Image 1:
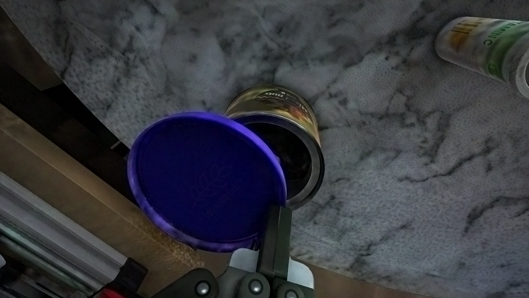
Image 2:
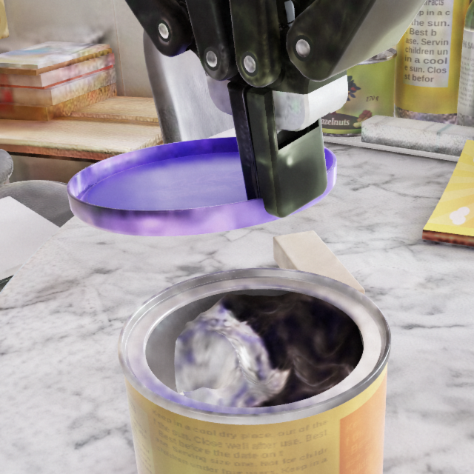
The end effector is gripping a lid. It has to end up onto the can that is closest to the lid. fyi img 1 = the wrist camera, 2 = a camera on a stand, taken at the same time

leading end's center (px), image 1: (209,185)
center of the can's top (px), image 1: (261,170)
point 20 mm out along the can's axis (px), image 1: (258,188)
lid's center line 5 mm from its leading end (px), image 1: (206,190)
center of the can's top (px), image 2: (253,328)
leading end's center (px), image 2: (204,192)
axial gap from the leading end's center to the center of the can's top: 38 mm
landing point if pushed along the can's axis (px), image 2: (212,292)
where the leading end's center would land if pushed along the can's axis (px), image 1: (225,150)
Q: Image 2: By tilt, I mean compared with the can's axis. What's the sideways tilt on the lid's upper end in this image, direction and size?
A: Left, 2°
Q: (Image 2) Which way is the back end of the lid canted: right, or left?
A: It's canted left.
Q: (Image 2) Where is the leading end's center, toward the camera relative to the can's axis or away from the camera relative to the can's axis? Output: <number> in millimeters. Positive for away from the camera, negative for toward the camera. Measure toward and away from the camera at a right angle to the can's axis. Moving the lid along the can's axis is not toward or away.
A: +25
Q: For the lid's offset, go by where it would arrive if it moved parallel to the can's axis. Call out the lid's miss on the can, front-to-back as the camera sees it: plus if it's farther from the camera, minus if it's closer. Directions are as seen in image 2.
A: +25 mm
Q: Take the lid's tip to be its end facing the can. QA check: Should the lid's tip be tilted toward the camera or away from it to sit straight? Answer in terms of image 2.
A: The tip should be tilted 5° away from the camera.
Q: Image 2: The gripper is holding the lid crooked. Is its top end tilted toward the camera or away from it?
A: away
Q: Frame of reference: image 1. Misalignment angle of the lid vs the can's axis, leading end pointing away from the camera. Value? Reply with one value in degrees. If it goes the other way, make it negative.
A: +1
